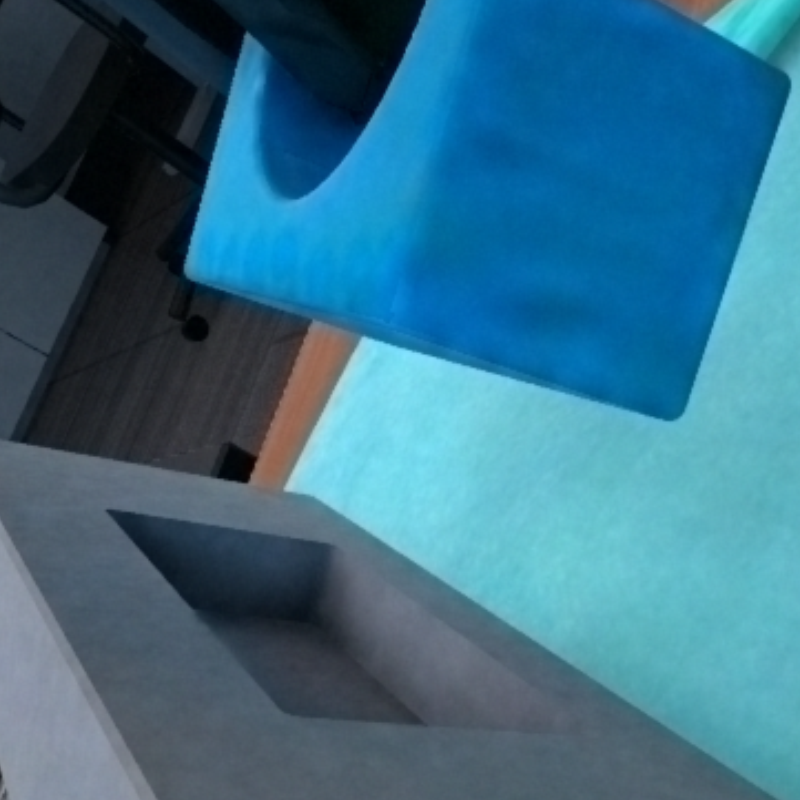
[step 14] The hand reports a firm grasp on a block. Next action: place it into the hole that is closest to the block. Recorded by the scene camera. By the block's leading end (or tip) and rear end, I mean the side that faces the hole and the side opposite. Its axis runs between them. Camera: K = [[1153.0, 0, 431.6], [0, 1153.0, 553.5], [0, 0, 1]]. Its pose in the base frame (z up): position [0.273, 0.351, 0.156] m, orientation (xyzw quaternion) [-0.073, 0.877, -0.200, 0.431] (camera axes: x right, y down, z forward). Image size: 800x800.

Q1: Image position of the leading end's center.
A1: [392, 339]
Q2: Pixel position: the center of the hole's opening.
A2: [317, 606]
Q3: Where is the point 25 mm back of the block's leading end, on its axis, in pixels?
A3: [468, 89]
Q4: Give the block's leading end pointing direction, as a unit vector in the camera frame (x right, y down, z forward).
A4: [-0.30, 0.94, 0.14]
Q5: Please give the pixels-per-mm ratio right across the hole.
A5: 9.6
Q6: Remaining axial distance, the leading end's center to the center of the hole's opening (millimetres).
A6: 28.5 mm
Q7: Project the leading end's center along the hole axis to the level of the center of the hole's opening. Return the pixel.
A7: [322, 608]
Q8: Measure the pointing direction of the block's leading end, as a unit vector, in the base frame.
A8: [0.34, 0.91, -0.25]
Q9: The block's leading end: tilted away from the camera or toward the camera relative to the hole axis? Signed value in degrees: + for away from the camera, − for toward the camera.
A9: -2
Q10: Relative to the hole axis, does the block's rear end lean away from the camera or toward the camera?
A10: Away
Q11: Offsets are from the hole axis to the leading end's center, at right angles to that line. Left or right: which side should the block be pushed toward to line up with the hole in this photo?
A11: left
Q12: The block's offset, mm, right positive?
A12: 0.6 mm
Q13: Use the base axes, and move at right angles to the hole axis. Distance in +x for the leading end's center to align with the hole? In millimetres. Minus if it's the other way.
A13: 0.6
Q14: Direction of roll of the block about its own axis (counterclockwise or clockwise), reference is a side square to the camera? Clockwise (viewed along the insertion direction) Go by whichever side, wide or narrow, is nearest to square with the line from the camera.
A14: Counterclockwise
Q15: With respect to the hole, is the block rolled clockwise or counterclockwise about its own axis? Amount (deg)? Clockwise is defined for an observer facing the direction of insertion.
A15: Clockwise, 2 deg
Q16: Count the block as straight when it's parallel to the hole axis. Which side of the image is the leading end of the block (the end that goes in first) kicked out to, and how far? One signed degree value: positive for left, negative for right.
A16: 2°
